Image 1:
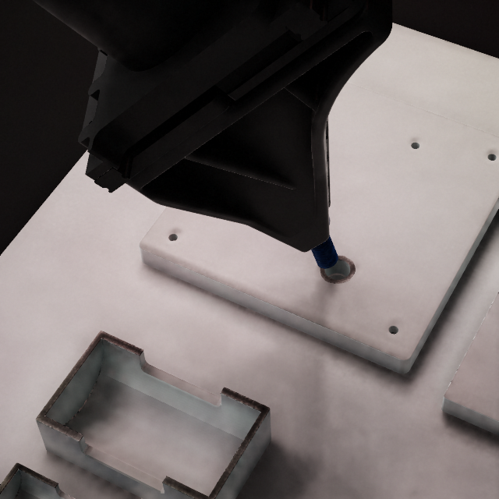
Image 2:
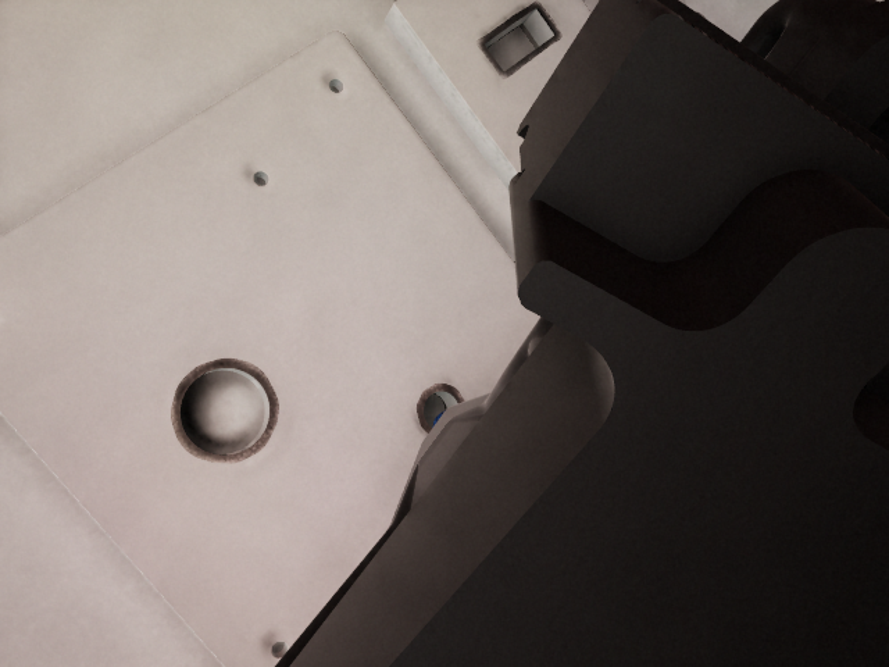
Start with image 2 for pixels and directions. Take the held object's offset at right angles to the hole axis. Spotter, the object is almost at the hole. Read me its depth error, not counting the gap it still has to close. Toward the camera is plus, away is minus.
+0.8 mm
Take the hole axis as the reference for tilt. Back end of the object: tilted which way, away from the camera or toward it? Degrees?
Toward the camera, 10°
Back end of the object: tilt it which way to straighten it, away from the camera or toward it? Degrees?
Away from the camera, 10°
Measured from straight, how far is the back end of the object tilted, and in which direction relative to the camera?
10°, toward the camera
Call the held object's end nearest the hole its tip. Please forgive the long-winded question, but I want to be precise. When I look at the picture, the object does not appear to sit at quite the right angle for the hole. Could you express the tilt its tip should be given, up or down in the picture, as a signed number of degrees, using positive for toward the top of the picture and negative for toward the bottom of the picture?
-12°
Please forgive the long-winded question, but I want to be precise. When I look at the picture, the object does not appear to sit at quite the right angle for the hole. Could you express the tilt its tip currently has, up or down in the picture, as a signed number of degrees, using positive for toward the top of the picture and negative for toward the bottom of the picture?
+12°
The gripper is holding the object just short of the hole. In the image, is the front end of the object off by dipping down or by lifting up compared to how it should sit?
up
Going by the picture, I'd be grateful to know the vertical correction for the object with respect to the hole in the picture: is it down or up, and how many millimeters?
Up, 3.6 mm
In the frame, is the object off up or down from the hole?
down
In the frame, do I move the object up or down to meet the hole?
up
